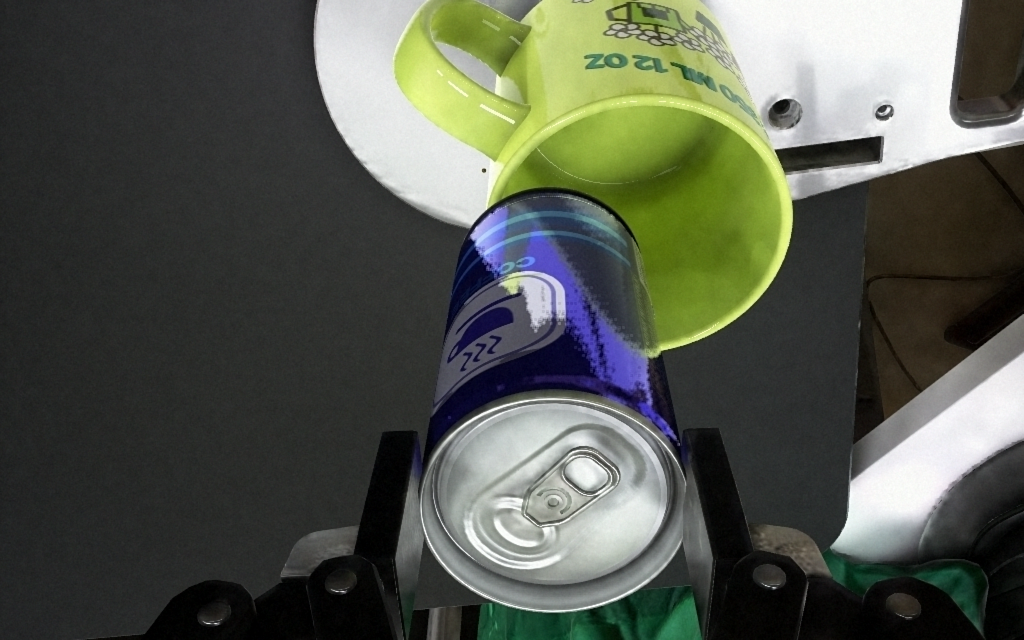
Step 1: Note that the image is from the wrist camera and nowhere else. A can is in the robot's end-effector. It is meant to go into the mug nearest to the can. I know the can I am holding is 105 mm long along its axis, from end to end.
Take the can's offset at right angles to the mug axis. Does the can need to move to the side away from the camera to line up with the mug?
No
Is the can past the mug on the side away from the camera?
Yes
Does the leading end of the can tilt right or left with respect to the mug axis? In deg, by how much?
0°
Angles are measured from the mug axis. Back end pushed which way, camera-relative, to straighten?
Away from the camera.
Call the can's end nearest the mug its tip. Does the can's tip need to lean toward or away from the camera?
It needs to lean toward the camera.
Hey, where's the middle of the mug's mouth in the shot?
[637, 237]
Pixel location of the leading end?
[549, 273]
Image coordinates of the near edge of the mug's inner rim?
[630, 106]
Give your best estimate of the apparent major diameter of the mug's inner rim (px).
289 px
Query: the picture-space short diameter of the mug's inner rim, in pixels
238 px
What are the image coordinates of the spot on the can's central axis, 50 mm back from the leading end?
[551, 364]
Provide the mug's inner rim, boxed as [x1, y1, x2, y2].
[495, 107, 781, 347]
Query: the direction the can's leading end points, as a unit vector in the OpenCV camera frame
[0.03, -0.47, 0.88]
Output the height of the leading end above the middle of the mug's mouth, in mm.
6.2 mm
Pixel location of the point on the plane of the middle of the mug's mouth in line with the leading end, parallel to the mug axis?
[549, 260]
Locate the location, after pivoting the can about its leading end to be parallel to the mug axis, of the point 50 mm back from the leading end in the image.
[552, 393]
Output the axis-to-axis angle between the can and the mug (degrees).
10°
